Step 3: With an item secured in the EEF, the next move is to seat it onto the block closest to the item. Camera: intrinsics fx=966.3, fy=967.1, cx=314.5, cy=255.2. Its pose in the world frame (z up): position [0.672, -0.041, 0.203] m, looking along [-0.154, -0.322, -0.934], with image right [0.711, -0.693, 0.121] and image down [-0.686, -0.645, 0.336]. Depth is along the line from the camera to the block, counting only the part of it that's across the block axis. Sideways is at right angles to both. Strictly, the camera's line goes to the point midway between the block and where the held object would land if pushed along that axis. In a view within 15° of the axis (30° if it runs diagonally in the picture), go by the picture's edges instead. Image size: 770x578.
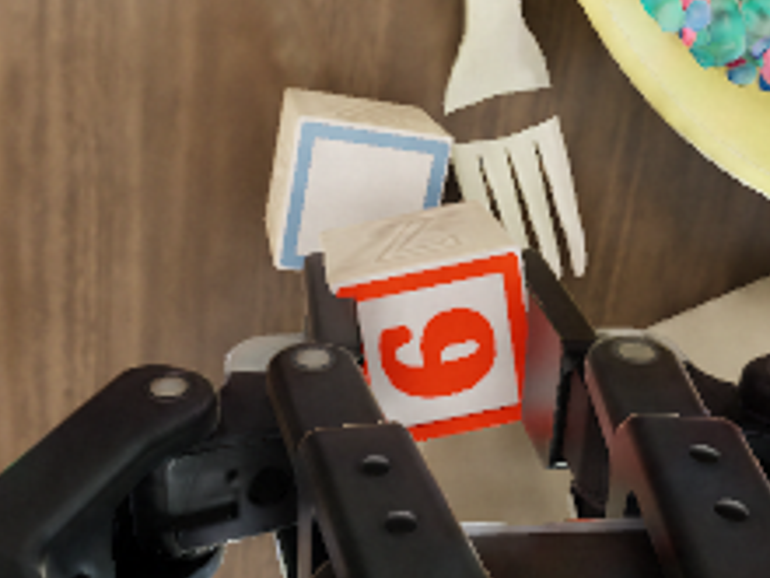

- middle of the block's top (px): x=364, y=206
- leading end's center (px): x=410, y=290
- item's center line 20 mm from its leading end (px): x=429, y=330
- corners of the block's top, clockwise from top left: x=302, y=120, x=452, y=142, x=422, y=284, x=278, y=268
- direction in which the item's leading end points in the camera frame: [-0.06, -0.30, 0.95]
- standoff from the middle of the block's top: 7.7 mm
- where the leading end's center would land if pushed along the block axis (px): x=402, y=275
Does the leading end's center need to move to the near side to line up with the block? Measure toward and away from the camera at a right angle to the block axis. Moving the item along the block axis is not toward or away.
yes
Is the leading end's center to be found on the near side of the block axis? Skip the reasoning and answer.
no
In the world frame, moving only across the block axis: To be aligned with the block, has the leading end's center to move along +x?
yes
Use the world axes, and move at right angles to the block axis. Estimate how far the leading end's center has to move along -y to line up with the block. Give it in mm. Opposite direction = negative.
-15.7
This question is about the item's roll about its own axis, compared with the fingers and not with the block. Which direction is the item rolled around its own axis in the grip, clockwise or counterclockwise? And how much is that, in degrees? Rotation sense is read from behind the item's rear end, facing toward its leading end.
11° counterclockwise
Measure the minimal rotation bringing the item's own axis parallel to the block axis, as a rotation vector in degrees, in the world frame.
[4, 1, 0]
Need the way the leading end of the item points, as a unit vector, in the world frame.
[0.02, -0.07, -1.00]
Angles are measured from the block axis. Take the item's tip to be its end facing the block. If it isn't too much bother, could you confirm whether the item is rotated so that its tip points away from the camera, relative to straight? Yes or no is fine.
Yes
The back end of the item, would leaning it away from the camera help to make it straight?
Yes
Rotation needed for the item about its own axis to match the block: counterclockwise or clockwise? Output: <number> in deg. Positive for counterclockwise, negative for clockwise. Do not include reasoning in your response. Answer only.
-20
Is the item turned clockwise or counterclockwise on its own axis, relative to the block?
counterclockwise
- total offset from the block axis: 16.3 mm
